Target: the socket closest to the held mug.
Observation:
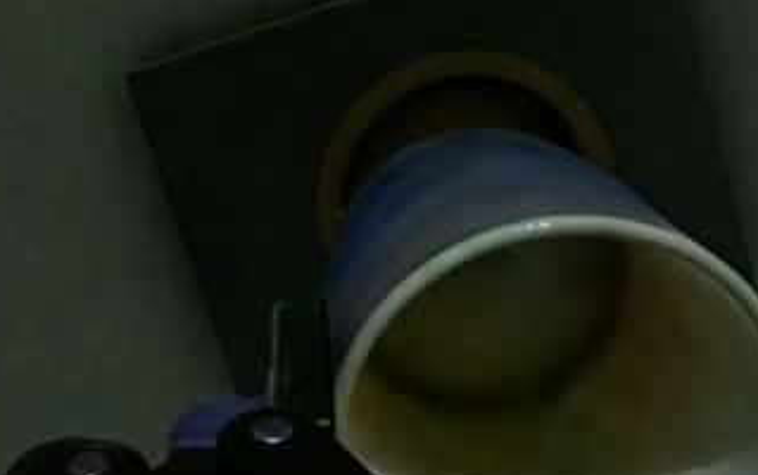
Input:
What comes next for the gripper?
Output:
Swing the held mug's rear end 2° left and 4° up in the image, pivoting on its leading end. Move the held mug 7.2 mm right and 1.9 mm down in the image. Then push it straight in.
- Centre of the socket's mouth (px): [466, 199]
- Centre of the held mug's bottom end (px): [474, 266]
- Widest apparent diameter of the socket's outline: 255 px
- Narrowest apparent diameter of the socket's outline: 243 px
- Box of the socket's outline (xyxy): [340, 73, 594, 320]
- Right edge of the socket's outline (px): [594, 201]
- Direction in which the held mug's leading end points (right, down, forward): [0.00, -0.28, 0.96]

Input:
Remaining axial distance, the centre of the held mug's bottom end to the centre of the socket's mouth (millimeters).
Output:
Unclear from nearly end-on: roughly 61 to 90 mm. A look from the side would help.
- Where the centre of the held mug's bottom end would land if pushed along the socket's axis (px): [437, 192]
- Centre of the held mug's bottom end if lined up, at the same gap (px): [512, 276]
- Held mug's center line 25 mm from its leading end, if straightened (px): [495, 308]
